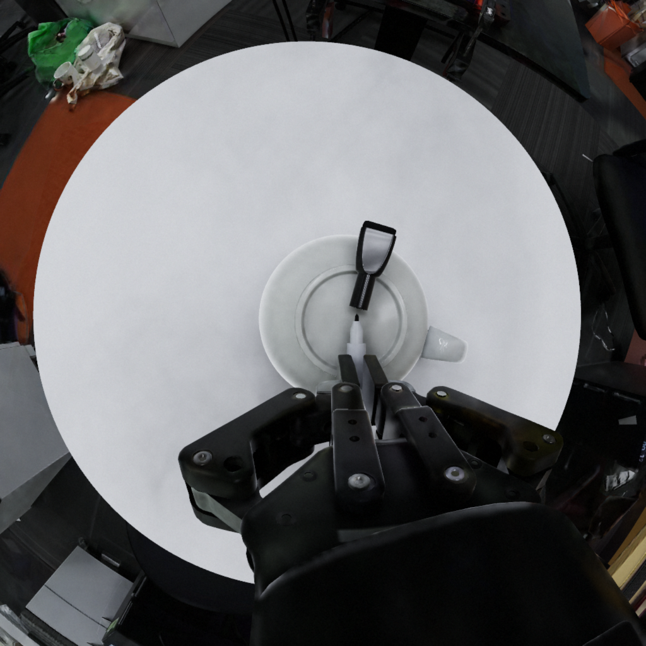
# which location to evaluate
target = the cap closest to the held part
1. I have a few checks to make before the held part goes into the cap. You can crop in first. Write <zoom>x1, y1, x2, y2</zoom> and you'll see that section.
<zoom>300, 280, 400, 380</zoom>
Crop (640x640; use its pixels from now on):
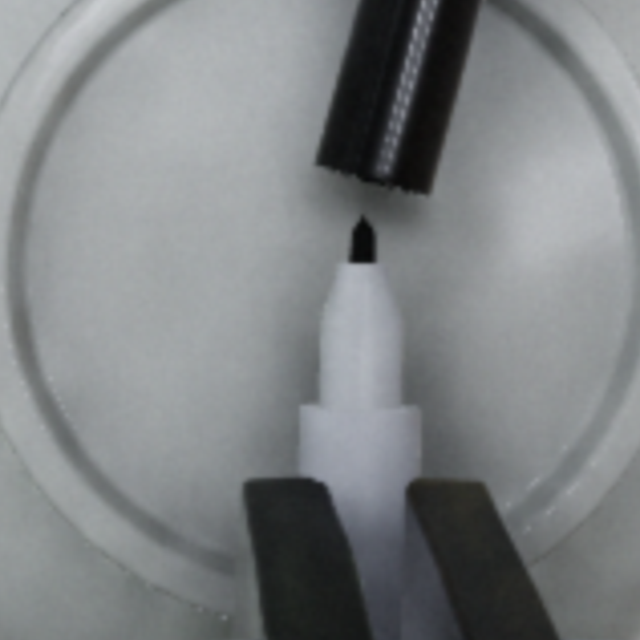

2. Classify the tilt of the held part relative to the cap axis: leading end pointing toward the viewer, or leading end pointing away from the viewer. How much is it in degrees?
Away, 1°

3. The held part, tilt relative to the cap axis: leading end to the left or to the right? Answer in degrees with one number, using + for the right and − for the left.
-15
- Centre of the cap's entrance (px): [371, 182]
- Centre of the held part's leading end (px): [363, 214]
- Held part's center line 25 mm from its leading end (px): [357, 515]
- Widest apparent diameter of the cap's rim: 90 px
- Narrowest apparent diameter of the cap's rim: 3 px
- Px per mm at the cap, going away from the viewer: 0.4
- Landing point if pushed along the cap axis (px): [372, 182]
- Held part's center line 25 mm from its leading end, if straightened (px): [282, 503]
